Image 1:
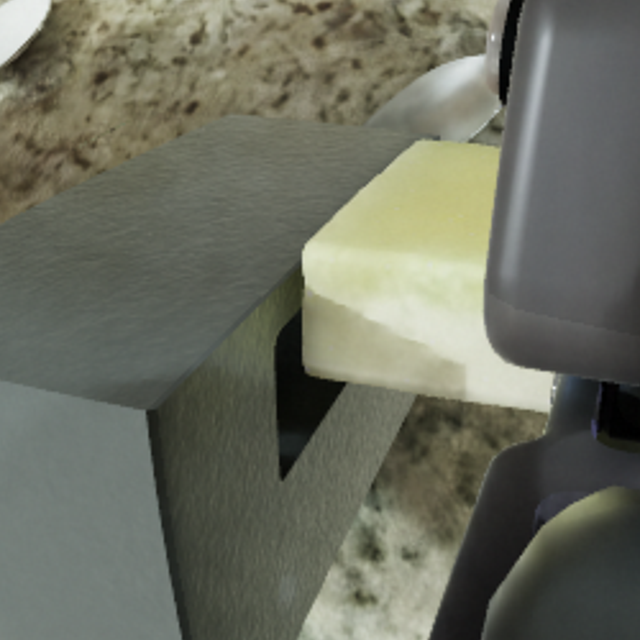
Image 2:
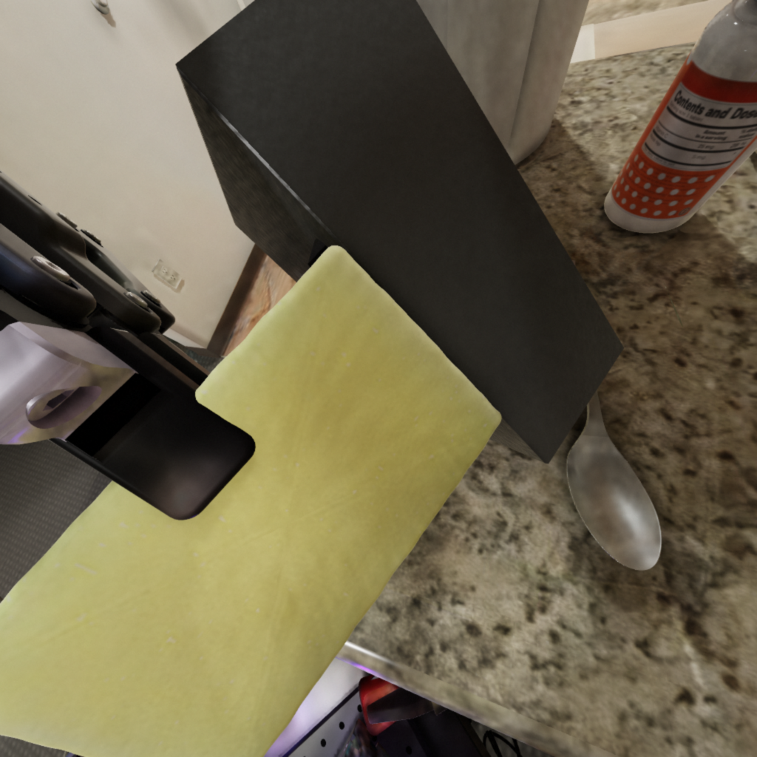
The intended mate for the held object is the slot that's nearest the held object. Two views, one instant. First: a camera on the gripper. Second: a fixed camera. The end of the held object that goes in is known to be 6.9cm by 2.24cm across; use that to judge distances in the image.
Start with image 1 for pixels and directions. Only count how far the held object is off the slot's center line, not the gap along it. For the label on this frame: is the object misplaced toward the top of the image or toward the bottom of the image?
Top
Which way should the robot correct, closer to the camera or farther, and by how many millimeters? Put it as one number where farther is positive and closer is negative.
+2.3 mm
